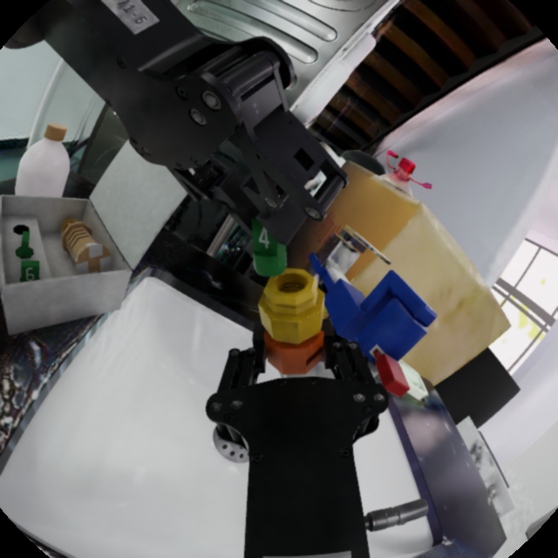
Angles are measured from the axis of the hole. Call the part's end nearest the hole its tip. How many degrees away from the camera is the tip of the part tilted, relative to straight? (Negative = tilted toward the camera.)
-11°

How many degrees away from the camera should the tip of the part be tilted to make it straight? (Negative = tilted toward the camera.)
11°

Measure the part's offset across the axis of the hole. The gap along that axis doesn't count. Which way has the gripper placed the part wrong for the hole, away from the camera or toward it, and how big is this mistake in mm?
Toward the camera, 1.8 mm.

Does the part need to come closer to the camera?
No.

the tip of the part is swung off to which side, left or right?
left

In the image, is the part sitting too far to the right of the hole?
No

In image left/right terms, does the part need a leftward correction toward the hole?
No
